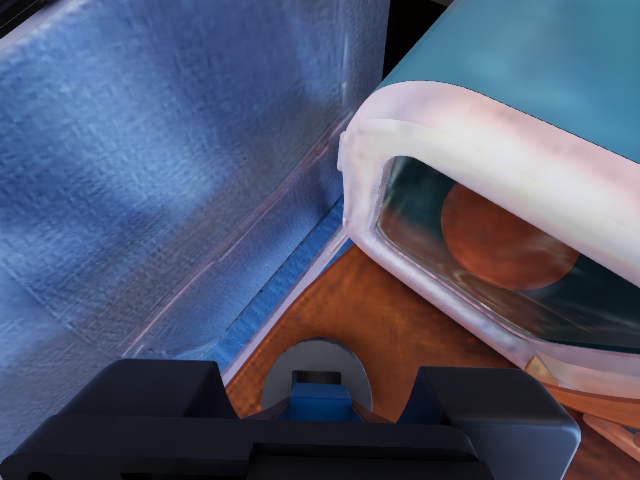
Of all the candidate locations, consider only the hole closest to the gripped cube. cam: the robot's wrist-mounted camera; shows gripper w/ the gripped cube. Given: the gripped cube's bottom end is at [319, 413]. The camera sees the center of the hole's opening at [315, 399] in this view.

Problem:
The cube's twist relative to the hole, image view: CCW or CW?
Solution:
CW
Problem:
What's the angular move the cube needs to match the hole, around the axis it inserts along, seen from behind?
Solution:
2 degrees counterclockwise
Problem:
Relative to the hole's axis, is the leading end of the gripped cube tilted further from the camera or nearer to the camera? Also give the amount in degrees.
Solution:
further, 2°
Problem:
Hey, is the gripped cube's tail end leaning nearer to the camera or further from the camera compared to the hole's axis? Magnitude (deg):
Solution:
nearer, 2°
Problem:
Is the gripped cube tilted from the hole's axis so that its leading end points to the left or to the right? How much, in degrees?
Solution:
left, 4°
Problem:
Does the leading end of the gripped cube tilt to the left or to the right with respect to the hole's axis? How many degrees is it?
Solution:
left, 4°
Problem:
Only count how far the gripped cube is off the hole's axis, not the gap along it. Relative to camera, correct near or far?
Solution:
Near
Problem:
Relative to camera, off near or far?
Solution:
Far
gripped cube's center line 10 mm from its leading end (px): [319, 419]
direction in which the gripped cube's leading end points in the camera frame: [0.01, 0.29, 0.96]
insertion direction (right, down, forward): [0.09, 0.27, 0.96]
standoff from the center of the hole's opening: 7.8 mm
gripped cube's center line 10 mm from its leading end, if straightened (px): [317, 419]
